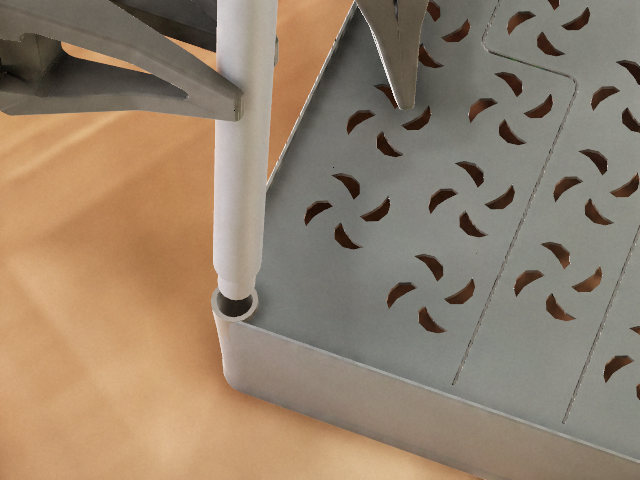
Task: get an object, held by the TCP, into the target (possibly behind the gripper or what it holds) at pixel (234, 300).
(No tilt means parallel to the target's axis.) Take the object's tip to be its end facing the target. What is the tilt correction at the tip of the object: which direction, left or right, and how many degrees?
Right, 6.0°
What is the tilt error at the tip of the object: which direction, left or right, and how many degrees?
Left, 6.0°
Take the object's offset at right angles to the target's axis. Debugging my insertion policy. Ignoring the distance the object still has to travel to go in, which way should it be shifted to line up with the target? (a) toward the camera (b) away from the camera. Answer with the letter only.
b
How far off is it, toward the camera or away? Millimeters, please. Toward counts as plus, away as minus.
+8.5 mm
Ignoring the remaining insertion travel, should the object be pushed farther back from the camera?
Yes.
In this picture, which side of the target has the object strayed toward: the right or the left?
It has strayed toward the right.
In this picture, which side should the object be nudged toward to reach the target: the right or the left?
It should be nudged toward the left.
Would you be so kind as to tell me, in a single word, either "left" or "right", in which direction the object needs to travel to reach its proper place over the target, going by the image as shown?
left
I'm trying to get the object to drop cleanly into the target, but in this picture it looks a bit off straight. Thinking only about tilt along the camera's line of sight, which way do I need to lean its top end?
Away from the camera
